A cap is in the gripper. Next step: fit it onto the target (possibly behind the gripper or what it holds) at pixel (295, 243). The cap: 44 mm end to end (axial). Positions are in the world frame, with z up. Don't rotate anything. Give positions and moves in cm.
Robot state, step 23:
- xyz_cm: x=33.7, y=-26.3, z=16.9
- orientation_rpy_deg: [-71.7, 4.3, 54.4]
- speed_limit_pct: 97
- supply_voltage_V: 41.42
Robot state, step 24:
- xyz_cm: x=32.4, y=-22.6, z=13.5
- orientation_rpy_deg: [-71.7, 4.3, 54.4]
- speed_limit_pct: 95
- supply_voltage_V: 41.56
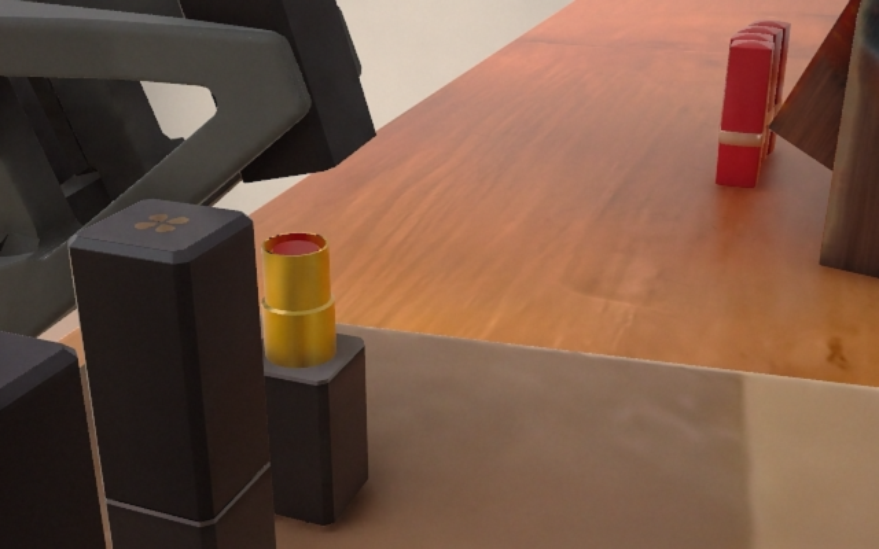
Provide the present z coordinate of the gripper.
13.5
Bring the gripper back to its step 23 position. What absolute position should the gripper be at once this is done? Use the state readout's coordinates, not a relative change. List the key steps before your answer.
Now at x=32.4, y=-22.6, z=13.5
Move by x=1.3, y=-3.7, z=3.4
x: 32.4 + 1.3 = 33.7
y: -22.6 - 3.7 = -26.3
z: 13.5 + 3.4 = 16.9
So: x=33.7, y=-26.3, z=16.9
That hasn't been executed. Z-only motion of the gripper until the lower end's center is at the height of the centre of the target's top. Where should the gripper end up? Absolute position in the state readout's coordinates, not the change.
x=32.4, y=-22.6, z=11.8
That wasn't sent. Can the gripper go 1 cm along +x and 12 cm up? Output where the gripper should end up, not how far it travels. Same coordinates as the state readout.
x=33.4, y=-22.6, z=25.5
